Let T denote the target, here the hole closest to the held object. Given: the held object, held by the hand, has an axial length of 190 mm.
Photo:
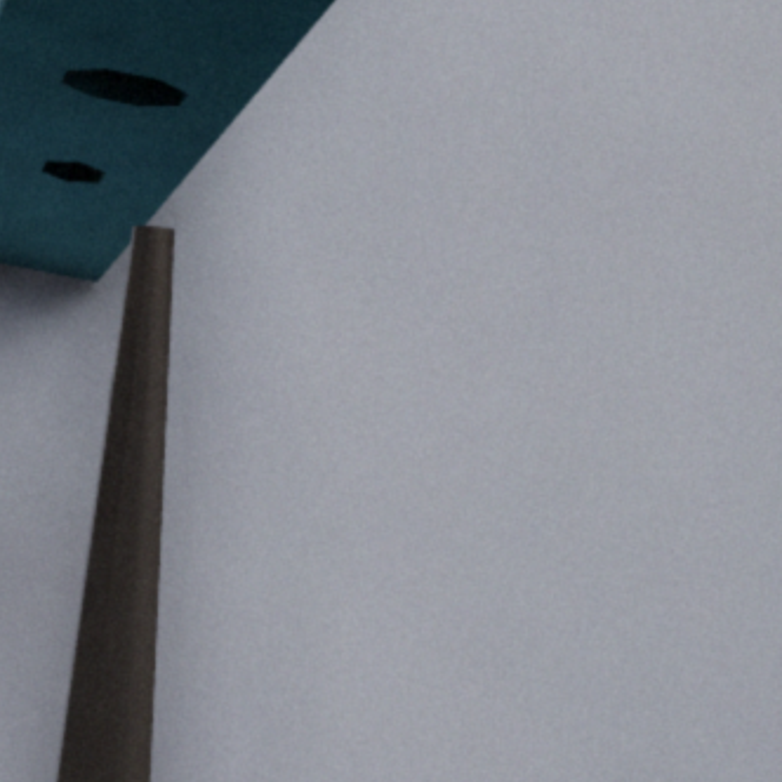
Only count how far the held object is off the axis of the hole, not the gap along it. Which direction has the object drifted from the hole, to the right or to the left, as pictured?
It has drifted to the right.

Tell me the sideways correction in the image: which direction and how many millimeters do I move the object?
Left, 2.8 mm

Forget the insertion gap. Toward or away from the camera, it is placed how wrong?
Too far away from the camera

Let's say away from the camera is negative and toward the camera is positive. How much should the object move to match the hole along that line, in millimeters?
+4.5 mm

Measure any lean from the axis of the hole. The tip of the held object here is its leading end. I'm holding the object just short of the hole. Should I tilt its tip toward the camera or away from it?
Away from the camera.

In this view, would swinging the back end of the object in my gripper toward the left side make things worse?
No
